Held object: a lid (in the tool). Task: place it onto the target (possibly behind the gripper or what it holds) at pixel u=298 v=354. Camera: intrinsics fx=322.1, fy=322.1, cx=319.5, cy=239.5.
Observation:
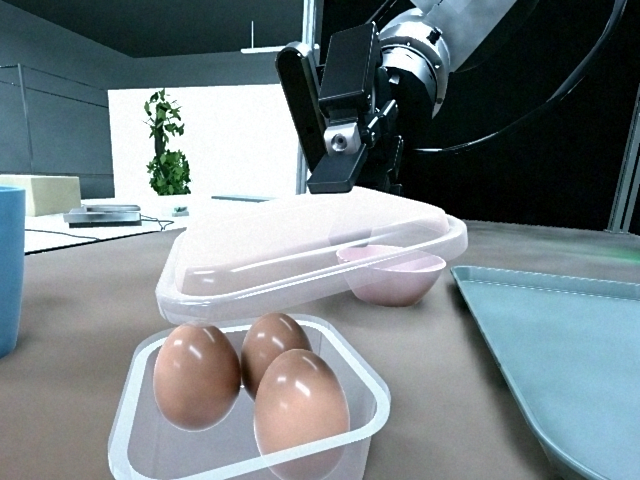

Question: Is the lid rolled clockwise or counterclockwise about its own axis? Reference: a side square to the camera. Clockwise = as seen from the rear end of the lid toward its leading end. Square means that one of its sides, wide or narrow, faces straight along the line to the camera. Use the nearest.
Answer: counterclockwise
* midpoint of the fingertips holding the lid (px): (338, 215)
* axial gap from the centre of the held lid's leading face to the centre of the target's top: 48.3 mm
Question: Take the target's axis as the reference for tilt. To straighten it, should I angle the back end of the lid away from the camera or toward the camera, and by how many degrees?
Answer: Away from the camera, 7.0 degrees
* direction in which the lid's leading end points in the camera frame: [0.14, 0.94, 0.31]
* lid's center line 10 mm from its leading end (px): (298, 218)
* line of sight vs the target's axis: 59.4°
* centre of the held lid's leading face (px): (302, 241)
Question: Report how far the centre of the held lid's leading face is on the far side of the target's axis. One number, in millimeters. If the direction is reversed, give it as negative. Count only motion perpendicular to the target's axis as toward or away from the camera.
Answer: 5.6
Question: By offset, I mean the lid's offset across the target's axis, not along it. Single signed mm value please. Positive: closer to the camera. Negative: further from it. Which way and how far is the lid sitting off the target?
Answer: -5.6
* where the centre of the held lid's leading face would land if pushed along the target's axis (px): (298, 348)
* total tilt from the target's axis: 13.2°
